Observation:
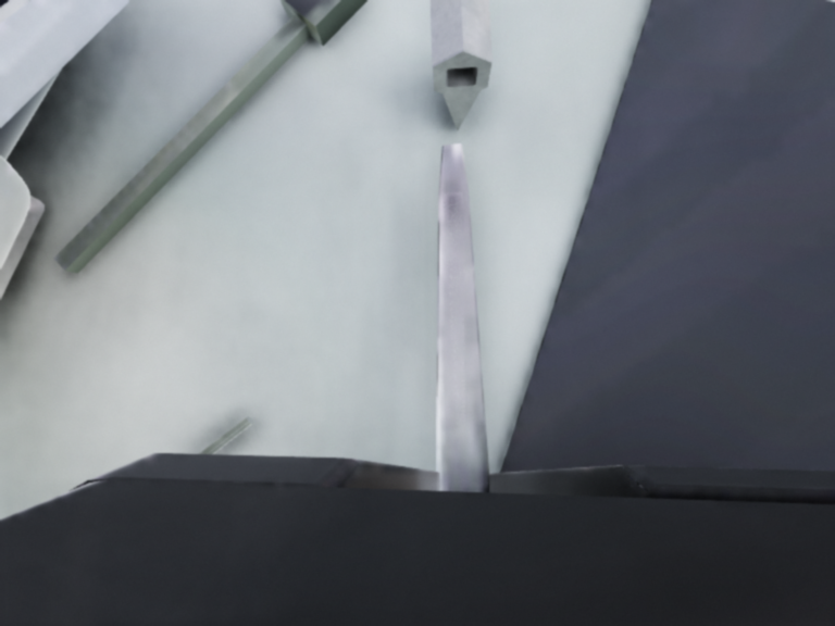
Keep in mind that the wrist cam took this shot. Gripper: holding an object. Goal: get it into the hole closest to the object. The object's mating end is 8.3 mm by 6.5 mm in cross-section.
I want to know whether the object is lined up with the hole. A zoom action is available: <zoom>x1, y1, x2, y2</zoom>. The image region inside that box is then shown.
<zoom>340, 30, 560, 250</zoom>
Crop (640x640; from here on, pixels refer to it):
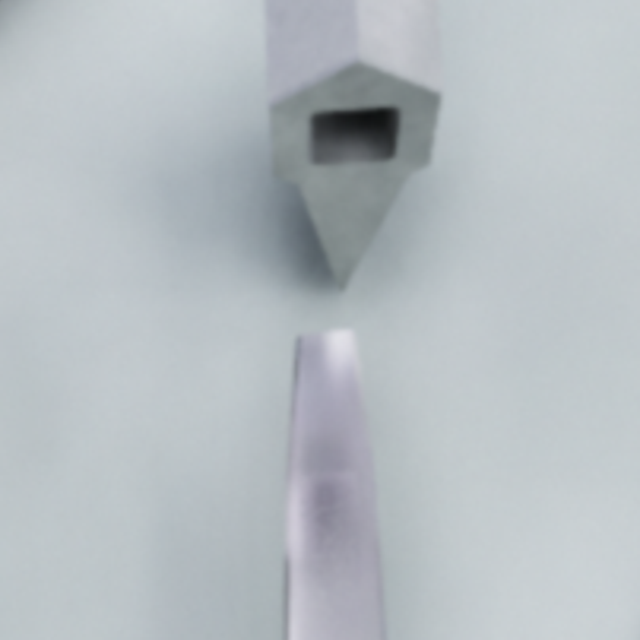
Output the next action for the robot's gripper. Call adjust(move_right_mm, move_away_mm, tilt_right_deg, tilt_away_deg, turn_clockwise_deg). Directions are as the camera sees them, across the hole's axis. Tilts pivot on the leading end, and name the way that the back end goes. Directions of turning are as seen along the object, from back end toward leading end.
adjust(3.6, 0.1, 0, 5, 4)
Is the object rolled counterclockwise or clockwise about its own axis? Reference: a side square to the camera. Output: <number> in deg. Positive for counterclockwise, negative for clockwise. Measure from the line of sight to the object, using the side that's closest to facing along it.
1
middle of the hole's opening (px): (353,137)
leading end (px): (326,346)
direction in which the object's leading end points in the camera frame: [-0.01, -0.98, 0.21]
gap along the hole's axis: 22.8 mm
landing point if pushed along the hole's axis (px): (318,140)
